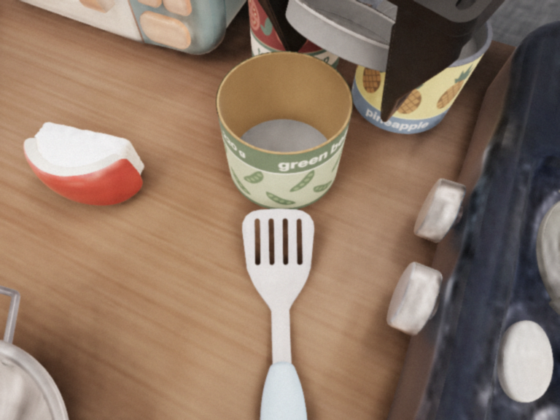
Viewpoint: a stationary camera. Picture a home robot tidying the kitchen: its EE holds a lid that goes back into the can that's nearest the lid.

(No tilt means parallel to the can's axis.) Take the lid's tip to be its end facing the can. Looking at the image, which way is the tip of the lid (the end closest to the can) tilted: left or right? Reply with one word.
left
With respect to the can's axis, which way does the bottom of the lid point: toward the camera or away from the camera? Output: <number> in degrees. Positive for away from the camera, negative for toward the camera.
-22
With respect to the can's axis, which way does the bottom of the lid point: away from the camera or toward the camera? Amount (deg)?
Toward, 22 degrees
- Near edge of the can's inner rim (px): (275,152)
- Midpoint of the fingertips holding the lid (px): (340,77)
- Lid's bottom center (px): (346,39)
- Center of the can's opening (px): (284,98)
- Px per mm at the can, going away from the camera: 1.6
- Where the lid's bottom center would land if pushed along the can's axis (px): (340,66)
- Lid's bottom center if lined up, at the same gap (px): (285,72)
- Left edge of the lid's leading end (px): (285,13)
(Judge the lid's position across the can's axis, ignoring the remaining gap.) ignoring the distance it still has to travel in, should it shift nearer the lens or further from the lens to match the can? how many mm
nearer the lens, 25 mm
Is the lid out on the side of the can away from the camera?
Yes
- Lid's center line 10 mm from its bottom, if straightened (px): (350,18)
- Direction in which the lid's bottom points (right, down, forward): [-0.33, 0.69, 0.65]
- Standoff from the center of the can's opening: 15 mm
